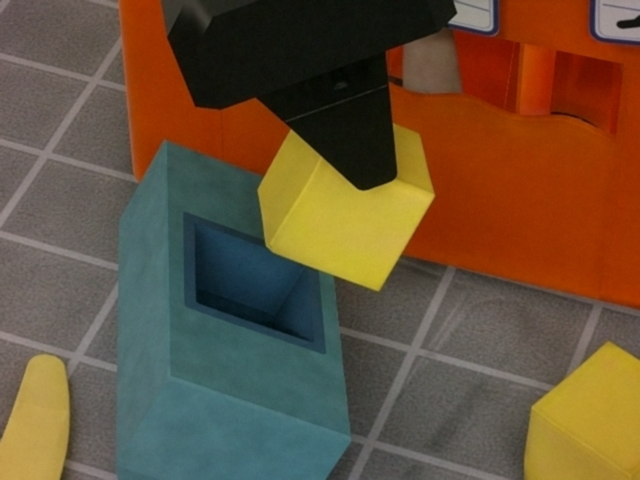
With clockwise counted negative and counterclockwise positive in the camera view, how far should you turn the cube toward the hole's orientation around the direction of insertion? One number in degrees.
+2°
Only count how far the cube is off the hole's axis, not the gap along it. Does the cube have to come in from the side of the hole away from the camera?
Yes
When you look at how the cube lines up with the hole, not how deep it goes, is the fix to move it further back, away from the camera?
No
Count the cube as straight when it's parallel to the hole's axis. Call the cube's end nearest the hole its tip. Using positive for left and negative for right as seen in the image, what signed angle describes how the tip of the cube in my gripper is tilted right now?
-3°
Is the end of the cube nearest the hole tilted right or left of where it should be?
right
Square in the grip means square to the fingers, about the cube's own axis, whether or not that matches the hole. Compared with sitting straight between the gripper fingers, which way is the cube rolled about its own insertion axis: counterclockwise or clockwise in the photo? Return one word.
clockwise
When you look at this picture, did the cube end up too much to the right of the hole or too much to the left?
right
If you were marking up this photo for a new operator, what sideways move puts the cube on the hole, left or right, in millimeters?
Left, 9 mm
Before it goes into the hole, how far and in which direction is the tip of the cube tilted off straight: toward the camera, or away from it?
8° toward the camera
